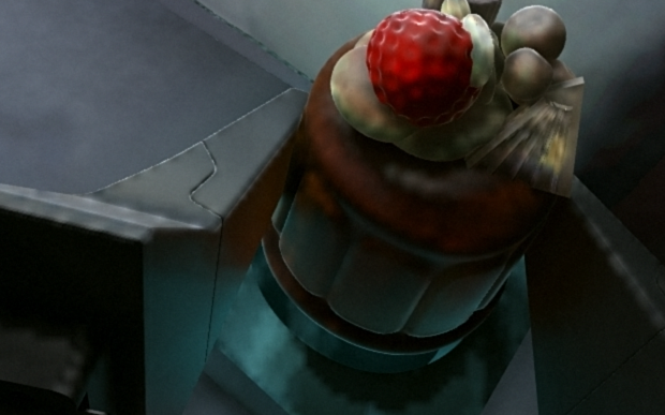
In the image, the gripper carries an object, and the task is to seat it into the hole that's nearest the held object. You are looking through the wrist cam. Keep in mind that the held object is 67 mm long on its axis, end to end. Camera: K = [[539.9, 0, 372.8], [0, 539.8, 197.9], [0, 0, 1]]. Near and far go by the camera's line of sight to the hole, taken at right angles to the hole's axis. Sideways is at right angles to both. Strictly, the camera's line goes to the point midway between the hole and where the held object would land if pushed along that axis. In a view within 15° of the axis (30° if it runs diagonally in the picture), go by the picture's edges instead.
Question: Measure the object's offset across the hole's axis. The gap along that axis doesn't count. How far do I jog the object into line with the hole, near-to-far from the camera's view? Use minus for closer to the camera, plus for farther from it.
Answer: -0.7 mm

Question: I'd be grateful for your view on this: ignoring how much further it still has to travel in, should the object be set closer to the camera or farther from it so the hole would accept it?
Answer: closer

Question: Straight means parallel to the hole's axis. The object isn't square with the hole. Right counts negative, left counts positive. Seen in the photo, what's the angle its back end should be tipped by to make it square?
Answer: -4°

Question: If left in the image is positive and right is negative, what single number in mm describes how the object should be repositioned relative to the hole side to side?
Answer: +0.7 mm

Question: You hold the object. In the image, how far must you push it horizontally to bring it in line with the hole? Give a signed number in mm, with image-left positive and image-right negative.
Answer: +0.7 mm
